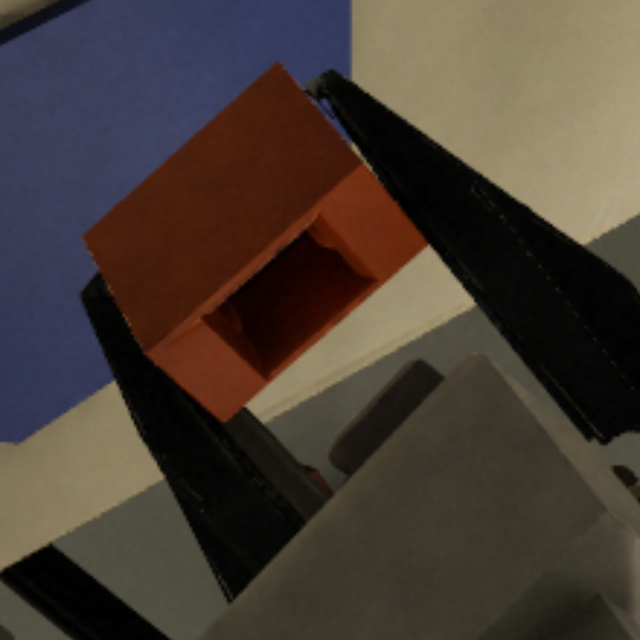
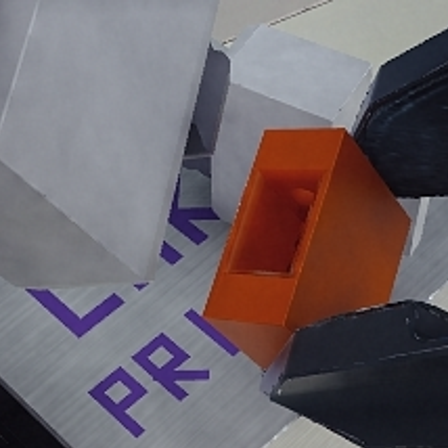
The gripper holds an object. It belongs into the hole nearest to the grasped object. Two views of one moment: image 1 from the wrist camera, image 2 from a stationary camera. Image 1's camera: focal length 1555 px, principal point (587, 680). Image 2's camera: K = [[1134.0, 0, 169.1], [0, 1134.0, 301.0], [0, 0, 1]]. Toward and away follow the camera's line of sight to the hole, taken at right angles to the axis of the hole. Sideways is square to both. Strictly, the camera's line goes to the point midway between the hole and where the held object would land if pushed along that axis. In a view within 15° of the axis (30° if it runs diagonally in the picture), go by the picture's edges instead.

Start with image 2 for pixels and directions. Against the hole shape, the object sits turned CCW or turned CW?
CCW

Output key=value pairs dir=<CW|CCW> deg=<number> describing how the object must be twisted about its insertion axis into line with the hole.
dir=CW deg=7

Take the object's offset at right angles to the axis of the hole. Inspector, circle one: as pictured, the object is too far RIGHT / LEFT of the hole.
Right

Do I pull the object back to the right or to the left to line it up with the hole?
left
